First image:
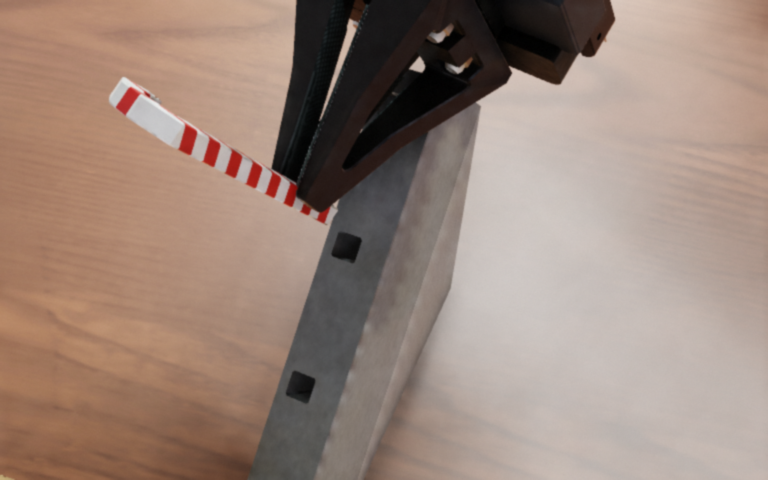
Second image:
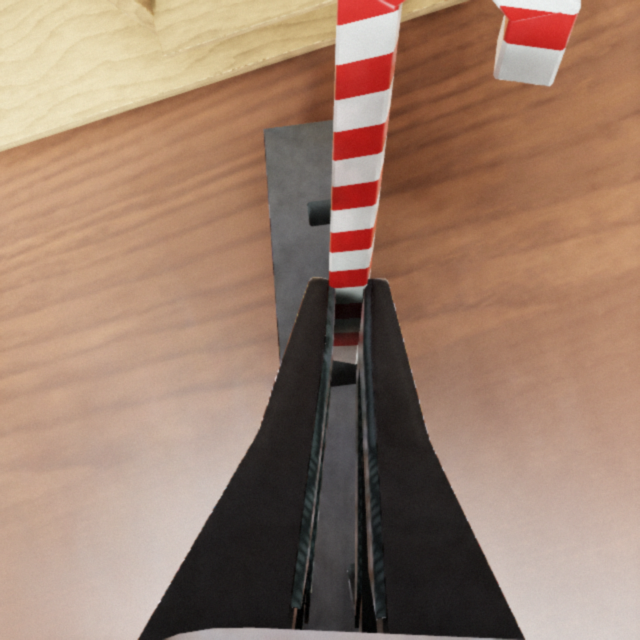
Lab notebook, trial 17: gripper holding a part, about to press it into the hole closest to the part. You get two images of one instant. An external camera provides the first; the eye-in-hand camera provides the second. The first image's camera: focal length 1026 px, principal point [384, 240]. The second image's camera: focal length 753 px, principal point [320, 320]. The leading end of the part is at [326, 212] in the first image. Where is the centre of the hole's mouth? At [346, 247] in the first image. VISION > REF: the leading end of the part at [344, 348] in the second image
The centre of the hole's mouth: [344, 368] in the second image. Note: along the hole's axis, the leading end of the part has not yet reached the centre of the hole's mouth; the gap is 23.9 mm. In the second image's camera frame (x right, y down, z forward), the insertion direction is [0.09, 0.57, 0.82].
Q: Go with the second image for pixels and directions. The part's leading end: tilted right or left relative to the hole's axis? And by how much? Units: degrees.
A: left, 5°
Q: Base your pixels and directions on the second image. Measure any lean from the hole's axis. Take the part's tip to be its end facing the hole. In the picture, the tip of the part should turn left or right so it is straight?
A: right
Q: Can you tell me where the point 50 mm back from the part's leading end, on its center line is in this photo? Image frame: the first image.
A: [248, 170]
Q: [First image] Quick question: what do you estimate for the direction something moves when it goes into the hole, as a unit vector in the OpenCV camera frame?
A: [0.35, 0.08, 0.93]
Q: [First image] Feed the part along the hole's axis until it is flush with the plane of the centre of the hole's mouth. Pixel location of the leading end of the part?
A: [354, 220]
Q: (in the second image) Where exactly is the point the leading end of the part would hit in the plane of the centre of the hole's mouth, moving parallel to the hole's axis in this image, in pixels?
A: [350, 403]
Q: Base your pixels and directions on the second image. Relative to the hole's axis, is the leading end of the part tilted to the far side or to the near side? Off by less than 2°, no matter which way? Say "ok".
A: far side
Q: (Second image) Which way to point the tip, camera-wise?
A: Toward the camera.
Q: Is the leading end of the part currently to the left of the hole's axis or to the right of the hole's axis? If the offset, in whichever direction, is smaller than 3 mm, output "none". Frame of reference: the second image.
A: none
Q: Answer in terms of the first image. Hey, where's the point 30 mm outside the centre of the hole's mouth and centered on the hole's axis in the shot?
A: [310, 239]
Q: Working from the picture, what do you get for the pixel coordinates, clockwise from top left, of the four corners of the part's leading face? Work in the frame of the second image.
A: [331, 332], [362, 337], [357, 365], [326, 360]
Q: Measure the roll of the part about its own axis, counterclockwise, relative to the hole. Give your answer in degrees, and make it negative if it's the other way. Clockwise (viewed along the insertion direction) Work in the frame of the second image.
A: -16
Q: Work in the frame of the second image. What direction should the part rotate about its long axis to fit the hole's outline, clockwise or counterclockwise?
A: counterclockwise
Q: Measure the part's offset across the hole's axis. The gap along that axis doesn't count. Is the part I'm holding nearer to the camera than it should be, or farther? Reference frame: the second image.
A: It's nearer than it should be.
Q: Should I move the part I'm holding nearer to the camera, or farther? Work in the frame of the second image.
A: I should move it farther.
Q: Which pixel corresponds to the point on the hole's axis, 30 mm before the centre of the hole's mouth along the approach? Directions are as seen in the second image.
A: [335, 294]
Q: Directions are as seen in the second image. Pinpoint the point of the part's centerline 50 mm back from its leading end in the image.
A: [356, 198]
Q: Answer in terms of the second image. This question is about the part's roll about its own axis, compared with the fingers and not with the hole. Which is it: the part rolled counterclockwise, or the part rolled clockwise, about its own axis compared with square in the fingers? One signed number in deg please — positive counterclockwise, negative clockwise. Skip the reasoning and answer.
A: -8
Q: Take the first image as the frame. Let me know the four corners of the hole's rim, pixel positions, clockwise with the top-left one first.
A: [338, 230], [362, 238], [354, 264], [330, 255]
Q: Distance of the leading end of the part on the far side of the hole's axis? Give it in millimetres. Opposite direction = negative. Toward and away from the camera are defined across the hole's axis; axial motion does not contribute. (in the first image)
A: -0.5
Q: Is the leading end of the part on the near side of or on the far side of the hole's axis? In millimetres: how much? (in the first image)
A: near side, 0.5 mm
